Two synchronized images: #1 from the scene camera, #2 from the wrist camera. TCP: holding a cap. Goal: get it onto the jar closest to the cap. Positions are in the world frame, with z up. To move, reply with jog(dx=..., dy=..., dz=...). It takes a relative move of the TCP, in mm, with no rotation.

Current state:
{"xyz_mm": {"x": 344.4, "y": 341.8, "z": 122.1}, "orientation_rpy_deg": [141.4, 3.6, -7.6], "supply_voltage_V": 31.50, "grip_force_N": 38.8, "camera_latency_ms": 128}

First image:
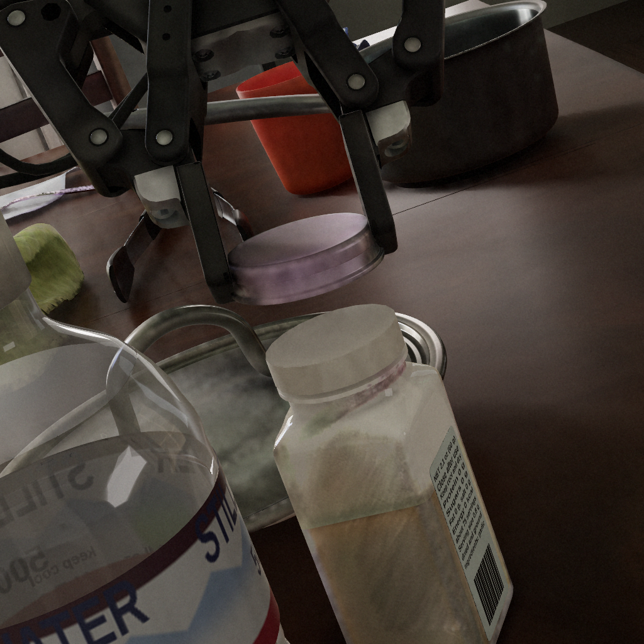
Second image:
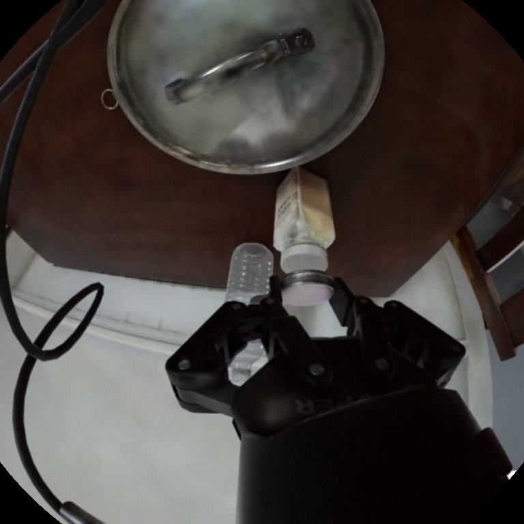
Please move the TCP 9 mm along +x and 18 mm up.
jog(dx=9.0, dy=0.0, dz=18.0)

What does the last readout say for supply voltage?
31.50 V
